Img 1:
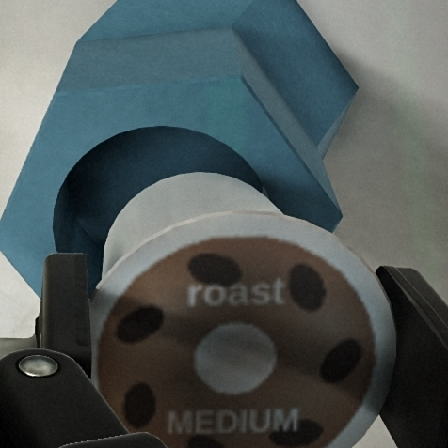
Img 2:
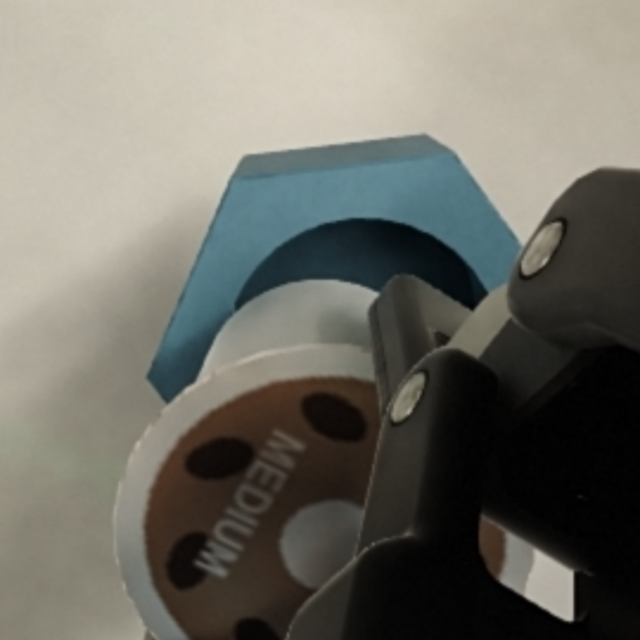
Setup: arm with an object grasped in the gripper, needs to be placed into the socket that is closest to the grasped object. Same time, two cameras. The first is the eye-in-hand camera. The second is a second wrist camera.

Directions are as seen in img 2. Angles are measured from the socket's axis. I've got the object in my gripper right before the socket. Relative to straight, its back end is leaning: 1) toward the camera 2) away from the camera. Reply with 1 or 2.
2
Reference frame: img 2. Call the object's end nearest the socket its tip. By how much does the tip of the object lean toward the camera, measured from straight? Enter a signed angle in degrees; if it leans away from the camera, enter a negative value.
8.1°
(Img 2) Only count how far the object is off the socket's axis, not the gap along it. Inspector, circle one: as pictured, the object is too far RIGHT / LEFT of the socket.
Left
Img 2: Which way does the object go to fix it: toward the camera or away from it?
Toward the camera, 3.0 mm.
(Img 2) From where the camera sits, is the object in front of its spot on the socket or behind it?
behind
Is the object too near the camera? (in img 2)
No
